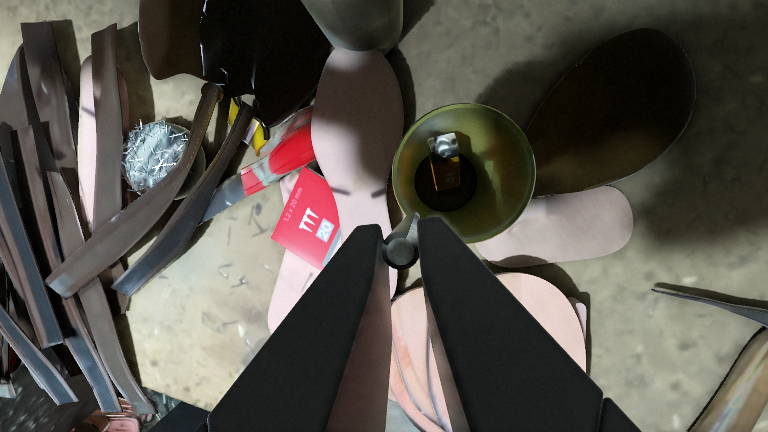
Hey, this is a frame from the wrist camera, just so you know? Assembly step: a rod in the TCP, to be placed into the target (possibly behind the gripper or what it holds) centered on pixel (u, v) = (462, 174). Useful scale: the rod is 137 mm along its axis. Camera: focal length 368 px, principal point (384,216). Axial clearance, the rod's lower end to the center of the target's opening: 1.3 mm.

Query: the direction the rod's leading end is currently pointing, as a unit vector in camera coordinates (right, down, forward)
[0.10, -0.04, 0.99]

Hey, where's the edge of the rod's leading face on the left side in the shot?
(408,216)

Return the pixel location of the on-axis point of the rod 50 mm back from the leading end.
(412,221)

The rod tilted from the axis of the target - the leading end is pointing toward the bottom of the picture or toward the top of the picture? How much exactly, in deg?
down, 1°

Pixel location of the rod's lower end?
(414,216)

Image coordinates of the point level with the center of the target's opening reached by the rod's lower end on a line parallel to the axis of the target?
(414,216)

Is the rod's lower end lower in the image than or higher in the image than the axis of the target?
lower

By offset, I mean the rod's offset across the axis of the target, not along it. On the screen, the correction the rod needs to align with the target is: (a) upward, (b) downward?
(a) upward

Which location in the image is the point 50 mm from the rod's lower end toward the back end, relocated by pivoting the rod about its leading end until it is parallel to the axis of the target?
(412,224)

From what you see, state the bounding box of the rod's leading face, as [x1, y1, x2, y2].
[408, 210, 419, 222]

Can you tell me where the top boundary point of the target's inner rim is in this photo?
(463,105)

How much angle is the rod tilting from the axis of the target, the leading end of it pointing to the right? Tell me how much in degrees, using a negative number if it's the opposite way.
0
